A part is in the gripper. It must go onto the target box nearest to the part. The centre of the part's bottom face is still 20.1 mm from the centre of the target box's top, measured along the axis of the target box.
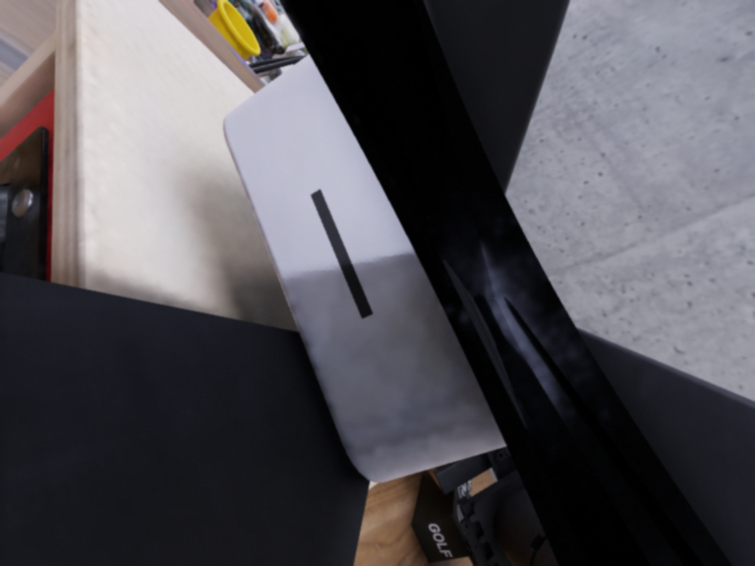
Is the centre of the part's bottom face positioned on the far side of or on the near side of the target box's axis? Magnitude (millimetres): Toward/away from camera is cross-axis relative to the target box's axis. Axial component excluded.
17.5 mm to the near side

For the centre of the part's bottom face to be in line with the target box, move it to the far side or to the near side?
far side

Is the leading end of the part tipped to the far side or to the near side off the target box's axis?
near side

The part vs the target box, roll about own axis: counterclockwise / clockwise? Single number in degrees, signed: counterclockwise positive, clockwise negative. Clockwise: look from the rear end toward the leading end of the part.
12

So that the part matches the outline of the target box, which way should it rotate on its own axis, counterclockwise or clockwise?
clockwise

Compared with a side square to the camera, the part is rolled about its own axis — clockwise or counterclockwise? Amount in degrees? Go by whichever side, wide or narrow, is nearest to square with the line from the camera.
8° clockwise

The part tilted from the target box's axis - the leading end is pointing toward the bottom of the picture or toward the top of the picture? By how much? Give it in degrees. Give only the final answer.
1° down

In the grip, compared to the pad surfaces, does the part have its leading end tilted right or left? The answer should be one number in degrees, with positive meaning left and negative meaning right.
90

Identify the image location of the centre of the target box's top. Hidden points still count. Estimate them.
[318, 263]

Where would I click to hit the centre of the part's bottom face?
[370, 287]

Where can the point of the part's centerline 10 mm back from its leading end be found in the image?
[399, 273]

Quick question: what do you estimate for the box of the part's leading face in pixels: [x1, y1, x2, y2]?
[202, 98, 443, 512]

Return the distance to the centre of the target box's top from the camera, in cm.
13.0 cm

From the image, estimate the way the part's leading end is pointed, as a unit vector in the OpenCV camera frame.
[-0.87, 0.41, 0.27]

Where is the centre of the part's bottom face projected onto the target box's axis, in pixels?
[365, 240]

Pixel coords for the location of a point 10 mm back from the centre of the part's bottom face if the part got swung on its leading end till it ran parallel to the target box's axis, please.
[399, 273]

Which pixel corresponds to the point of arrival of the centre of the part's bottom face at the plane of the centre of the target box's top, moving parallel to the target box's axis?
[316, 311]

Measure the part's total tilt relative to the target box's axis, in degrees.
2
